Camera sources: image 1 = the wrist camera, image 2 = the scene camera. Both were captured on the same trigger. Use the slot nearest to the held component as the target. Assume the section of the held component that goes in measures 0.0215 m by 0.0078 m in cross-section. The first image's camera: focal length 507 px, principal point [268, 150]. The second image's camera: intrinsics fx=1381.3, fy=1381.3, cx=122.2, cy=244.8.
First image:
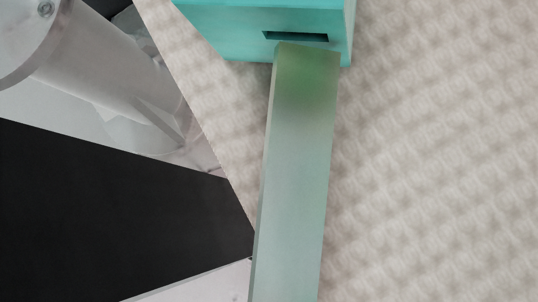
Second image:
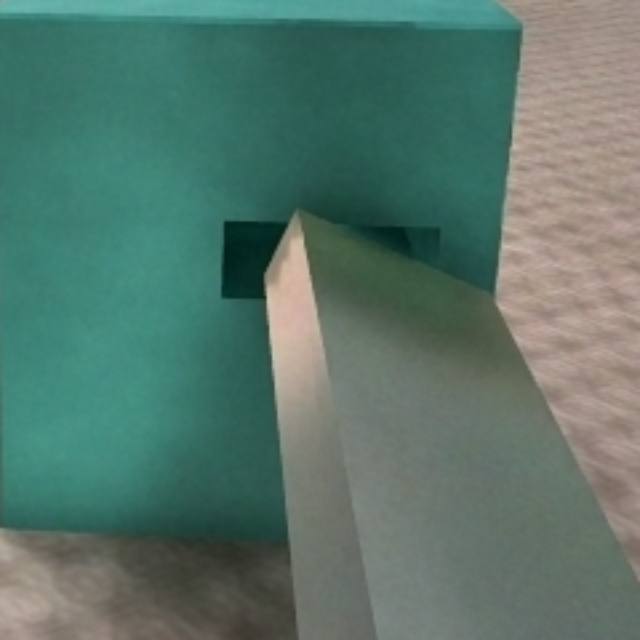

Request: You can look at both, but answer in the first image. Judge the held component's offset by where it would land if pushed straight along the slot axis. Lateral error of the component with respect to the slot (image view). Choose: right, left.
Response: Right
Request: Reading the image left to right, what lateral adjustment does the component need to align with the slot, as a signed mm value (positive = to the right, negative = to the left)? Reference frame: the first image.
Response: -4.5 mm
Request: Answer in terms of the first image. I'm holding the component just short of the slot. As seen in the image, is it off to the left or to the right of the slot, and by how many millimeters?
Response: To the right, 4.5 mm
